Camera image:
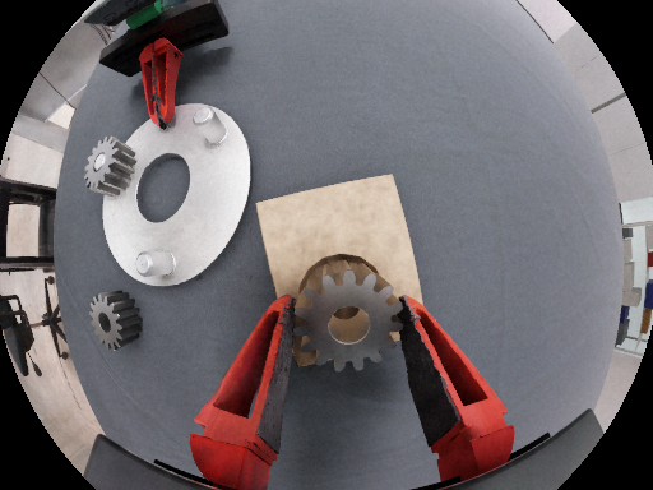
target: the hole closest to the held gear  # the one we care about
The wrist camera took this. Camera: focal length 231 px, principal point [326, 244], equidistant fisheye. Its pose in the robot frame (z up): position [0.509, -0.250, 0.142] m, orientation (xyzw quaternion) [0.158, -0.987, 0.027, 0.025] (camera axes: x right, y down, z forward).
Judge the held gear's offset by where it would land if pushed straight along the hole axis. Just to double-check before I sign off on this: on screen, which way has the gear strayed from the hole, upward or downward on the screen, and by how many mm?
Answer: Downward, 2.2 mm
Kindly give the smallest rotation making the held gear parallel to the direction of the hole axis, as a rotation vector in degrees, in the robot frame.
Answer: [7, -2, 0]
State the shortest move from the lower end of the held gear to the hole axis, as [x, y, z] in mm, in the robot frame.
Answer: [1.1, -2.0, 0.0]
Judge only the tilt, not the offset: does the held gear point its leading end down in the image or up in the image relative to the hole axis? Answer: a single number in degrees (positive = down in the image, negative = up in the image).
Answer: -6
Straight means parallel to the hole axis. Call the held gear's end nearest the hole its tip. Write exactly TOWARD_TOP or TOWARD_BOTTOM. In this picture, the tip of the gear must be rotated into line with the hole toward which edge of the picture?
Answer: TOWARD_BOTTOM
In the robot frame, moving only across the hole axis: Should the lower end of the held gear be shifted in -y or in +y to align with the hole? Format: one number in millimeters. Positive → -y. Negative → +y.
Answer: +2.0
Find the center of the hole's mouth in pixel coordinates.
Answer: [342, 298]
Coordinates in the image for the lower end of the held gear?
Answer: [344, 304]
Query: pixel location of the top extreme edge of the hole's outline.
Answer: [342, 253]
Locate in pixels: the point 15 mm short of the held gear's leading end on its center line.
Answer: [347, 315]
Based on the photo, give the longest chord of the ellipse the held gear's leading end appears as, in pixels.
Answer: 88
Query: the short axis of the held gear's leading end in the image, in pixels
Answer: 83
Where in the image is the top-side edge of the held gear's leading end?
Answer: [345, 259]
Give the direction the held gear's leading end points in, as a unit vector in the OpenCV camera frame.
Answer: [0.01, -0.06, 1.00]
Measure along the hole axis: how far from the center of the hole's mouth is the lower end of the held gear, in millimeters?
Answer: Hard to tell when looking along the axis: about 2 to 14 mm. A look from the side would help.
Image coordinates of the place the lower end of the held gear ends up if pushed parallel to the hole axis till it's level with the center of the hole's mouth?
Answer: [343, 302]
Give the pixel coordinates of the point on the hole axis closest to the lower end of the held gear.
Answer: [343, 300]
